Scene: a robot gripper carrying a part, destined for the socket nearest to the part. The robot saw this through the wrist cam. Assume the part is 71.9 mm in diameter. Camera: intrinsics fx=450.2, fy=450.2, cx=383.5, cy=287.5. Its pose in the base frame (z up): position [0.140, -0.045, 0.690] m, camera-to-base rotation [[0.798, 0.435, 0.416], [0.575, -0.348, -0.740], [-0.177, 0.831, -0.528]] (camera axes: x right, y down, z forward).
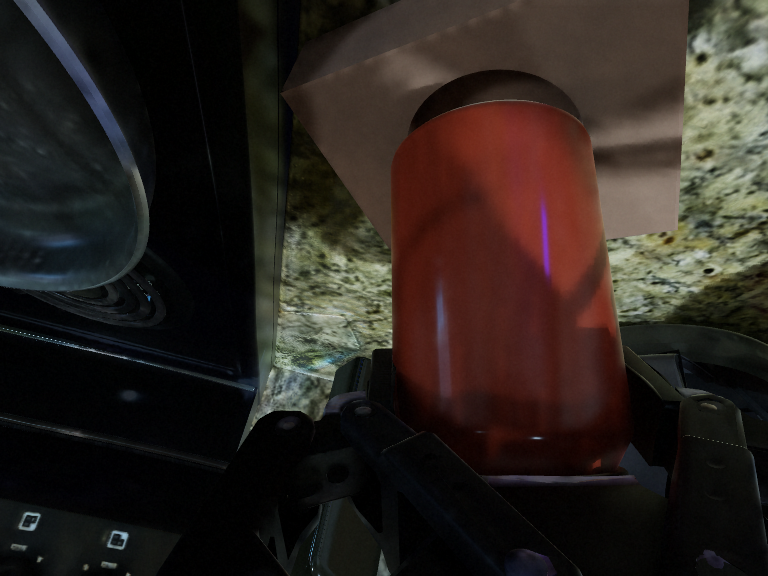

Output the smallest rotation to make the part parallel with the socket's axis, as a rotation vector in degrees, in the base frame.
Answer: [-7, -18, 0]

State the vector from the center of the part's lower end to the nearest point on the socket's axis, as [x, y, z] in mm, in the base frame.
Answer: [13.5, -11.5, 0.0]

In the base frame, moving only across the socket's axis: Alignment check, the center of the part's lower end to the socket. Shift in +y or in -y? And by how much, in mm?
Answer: -y, 11.5 mm

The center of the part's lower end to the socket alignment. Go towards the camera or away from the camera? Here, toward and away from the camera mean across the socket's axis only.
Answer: Away

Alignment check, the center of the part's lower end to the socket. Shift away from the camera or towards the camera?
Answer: Away

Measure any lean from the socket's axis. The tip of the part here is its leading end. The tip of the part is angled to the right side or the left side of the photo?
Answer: It is angled to the left side.

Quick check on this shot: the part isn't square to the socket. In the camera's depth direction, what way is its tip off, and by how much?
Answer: Toward the camera, 18°

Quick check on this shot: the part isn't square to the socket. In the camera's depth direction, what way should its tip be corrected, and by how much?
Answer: Away from the camera, 18°

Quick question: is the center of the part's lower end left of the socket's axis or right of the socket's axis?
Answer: Left

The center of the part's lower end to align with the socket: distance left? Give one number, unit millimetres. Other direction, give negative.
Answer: -1.9

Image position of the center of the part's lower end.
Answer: [485, 158]

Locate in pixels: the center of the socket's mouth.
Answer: [491, 150]

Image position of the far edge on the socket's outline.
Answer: [486, 209]

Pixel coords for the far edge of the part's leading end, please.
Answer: [479, 200]

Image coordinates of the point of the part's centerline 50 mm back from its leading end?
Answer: [495, 285]

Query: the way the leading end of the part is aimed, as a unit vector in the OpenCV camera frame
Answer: [0.00, -0.96, 0.28]

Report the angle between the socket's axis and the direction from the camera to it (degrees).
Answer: 40°

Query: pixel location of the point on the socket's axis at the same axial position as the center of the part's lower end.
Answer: [488, 192]

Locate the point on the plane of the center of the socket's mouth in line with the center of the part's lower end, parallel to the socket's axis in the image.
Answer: [489, 115]
